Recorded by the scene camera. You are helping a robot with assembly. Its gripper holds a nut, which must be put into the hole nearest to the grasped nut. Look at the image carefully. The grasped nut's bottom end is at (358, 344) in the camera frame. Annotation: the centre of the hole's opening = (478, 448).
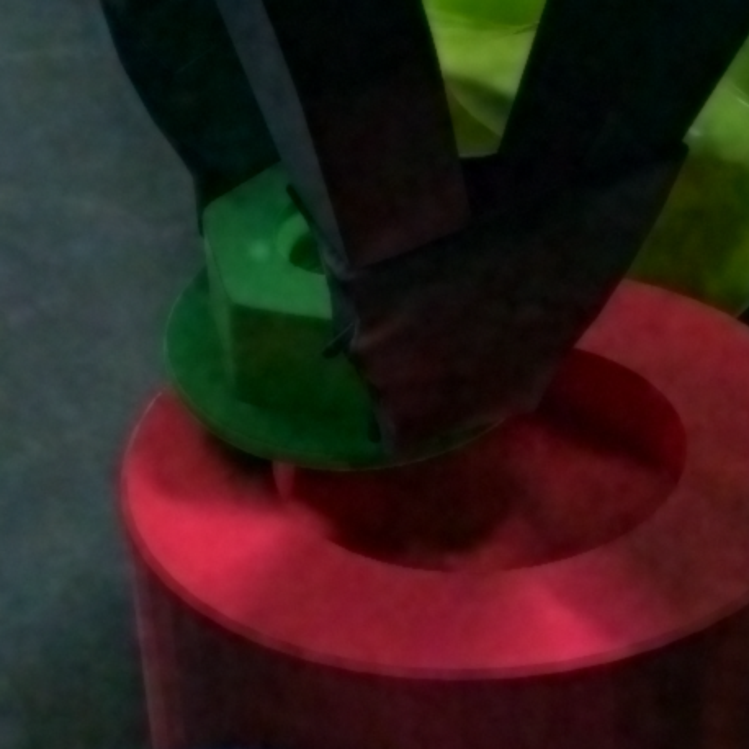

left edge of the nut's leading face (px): (165, 357)
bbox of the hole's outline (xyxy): [274, 337, 687, 572]
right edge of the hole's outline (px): (686, 435)
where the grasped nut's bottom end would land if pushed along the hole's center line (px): (362, 388)
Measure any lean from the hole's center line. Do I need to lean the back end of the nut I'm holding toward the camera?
No.
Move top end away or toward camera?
away
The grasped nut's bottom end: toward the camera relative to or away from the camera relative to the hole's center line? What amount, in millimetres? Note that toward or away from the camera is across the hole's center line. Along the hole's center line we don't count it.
10.8 mm away
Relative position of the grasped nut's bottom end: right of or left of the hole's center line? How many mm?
9.9 mm left
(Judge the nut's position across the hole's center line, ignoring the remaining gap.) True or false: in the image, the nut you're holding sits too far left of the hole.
True
